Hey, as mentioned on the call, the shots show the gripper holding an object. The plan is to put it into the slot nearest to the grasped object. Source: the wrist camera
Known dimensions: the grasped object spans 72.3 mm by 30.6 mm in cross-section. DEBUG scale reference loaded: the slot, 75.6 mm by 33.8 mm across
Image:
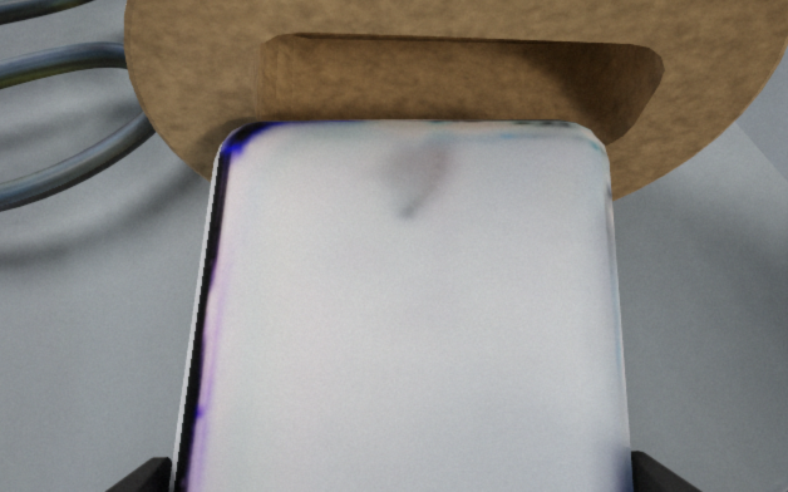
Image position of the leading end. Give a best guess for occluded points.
(411, 140)
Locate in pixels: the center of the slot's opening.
(454, 100)
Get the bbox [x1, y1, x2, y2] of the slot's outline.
[248, 32, 664, 152]
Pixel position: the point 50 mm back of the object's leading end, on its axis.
(403, 399)
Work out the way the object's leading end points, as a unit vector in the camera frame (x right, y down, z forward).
[0.04, -0.94, 0.34]
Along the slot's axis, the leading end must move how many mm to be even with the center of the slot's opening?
3.6 mm
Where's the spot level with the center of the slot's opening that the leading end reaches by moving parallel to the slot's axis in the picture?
(410, 125)
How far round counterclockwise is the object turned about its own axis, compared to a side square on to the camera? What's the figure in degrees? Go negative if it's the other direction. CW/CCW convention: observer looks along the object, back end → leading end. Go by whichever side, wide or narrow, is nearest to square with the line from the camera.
4
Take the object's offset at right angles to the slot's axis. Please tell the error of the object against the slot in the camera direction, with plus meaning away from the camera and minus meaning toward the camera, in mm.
+6.5 mm
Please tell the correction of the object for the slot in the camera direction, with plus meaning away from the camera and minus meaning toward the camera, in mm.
-6.5 mm
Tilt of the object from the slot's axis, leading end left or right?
Right
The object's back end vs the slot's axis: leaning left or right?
Left
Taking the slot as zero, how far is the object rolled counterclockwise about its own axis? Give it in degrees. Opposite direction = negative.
9
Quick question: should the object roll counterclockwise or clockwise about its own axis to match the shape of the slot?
Clockwise
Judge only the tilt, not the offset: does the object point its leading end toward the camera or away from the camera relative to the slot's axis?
Toward
